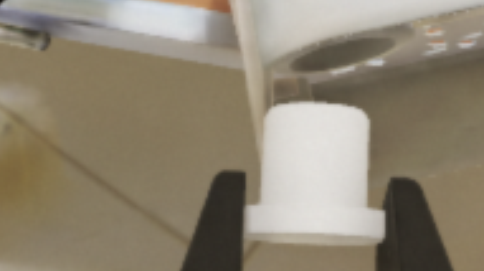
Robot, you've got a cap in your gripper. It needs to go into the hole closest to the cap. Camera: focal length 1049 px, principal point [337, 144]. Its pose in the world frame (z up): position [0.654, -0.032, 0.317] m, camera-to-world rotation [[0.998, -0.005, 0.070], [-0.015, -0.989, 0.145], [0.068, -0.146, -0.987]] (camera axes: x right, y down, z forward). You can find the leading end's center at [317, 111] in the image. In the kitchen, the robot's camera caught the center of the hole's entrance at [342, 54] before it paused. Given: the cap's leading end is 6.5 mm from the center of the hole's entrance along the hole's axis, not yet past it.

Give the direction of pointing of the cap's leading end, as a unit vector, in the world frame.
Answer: [0.05, 1.00, 0.00]
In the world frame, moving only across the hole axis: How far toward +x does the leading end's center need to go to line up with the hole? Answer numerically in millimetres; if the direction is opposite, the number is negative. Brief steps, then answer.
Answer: Move to the right ≈ 4.7 mm, along [0.97, 0.21, 0.11]
Move further from the camera ≈ 0.4 mm, along [0.10, 0.02, -0.99]
x: 4.7 × 0.97 + 0.4 × 0.1 = 4.6 mm
Answer: +4.6
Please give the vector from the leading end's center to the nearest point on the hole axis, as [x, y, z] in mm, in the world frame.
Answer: [4.6, 1.0, 0.1]
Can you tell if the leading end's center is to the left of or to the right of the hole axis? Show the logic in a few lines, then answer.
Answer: Leading end at [317, 111], hole at [342, 54]
Gap along the axis ≈ 6.5 mm
Pushed straight in, it lands at [305, 62]
Its miss has a component of 37.6 px to the left
Scale that way ≈ 7.95 px/mm
Offset = 37.6 / 7.95 = 4.7 mm
Answer: Left
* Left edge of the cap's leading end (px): [265, 110]
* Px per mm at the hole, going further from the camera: 1.7
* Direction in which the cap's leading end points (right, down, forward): [0.04, -0.99, 0.15]
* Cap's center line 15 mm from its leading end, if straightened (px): [344, 229]
